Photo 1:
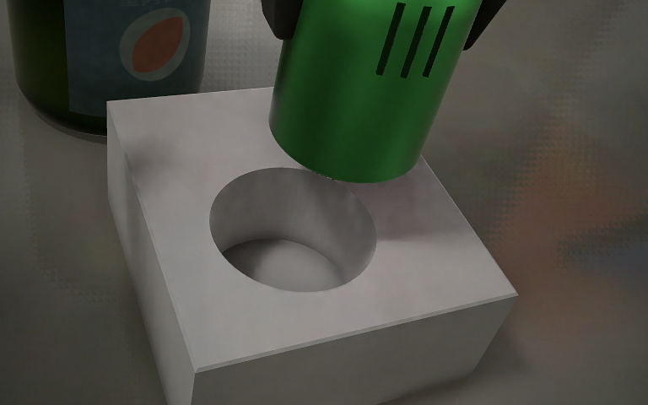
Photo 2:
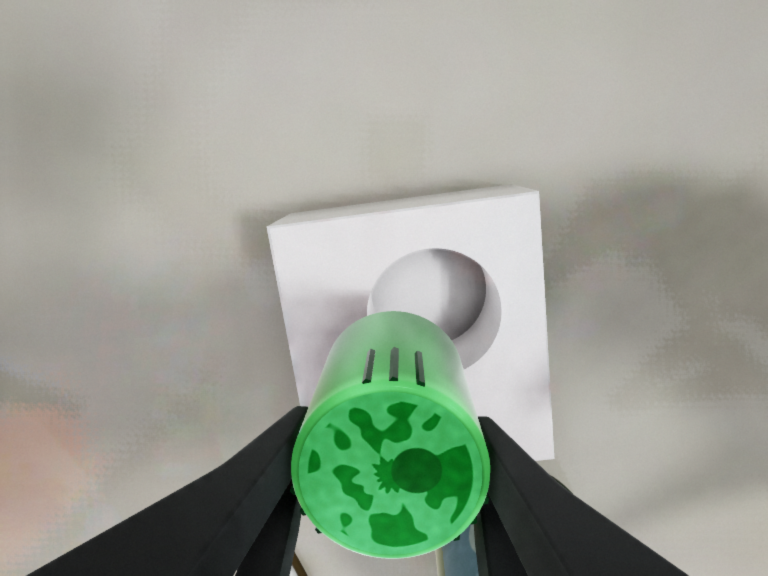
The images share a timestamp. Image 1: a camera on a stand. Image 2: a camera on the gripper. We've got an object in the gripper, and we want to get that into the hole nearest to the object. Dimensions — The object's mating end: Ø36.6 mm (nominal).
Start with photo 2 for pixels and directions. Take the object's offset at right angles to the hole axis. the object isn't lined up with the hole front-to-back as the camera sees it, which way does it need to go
forward, toward the camera

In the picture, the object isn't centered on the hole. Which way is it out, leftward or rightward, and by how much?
Leftward, 13.0 mm
